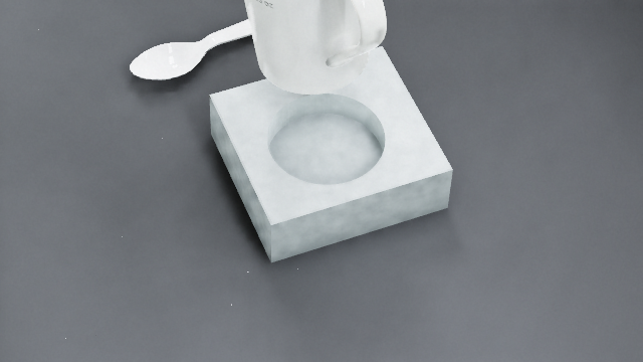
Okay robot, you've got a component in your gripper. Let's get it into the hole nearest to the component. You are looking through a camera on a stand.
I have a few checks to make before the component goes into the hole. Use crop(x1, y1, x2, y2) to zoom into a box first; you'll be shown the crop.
crop(160, 0, 430, 270)
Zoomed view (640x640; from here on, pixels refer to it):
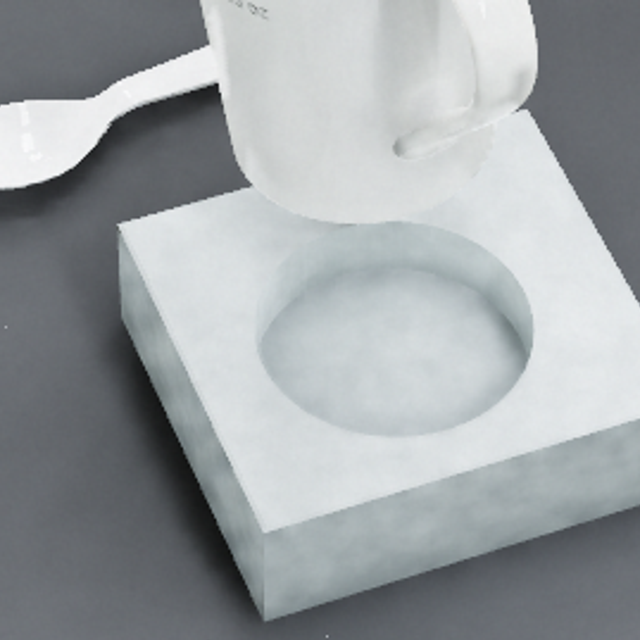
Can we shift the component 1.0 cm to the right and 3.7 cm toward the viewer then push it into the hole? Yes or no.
No. Swing the component's upper end 4.5° to the right and 3.8° toward the viewer, pivoting on its bottom. Then make that move, and guide it straight in.
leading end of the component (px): (364, 133)
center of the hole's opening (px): (394, 326)
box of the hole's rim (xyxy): [254, 222, 533, 436]
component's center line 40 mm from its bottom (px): (355, 18)
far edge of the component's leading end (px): (368, 44)
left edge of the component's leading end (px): (233, 136)
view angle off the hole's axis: 39.7°
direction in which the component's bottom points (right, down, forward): [0.05, 0.67, 0.74]
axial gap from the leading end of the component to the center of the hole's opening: 3.4 cm
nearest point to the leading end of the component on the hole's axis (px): (397, 242)
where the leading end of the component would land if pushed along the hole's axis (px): (361, 219)
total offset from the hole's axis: 3.8 cm
